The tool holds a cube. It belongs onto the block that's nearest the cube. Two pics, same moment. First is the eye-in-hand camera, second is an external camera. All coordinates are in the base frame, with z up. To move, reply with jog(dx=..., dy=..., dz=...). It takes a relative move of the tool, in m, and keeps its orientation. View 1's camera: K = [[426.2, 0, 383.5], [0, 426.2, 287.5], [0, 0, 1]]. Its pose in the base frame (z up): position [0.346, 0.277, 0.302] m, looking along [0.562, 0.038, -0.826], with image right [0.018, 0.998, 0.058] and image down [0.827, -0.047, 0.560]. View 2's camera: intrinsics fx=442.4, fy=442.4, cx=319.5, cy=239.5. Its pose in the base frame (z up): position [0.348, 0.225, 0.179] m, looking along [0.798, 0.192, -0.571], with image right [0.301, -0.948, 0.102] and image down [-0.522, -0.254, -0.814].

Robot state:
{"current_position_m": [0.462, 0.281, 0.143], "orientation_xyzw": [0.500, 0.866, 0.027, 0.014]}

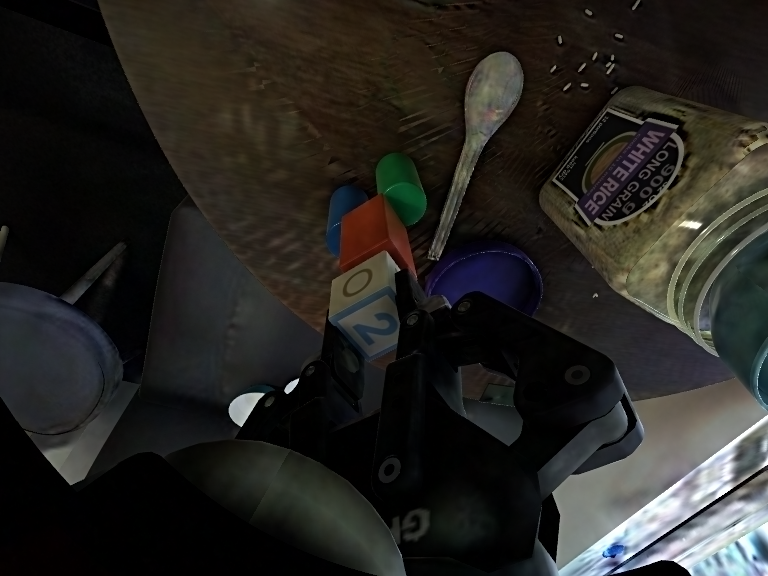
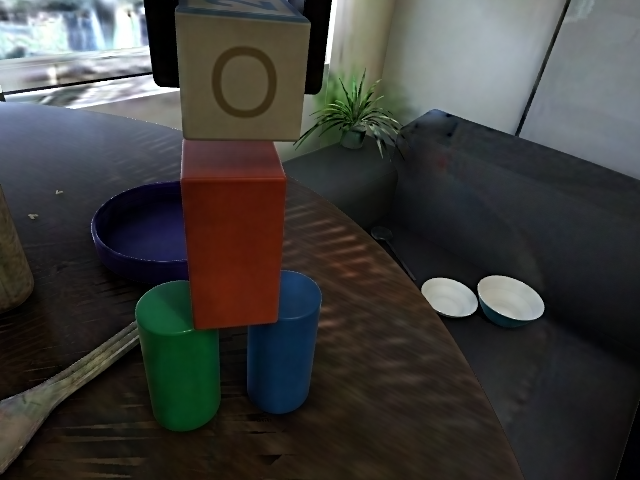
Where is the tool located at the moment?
[0.462, 0.281, 0.143]
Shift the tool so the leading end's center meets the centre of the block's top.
jog(dx=0.000, dy=0.002, dz=-0.011)
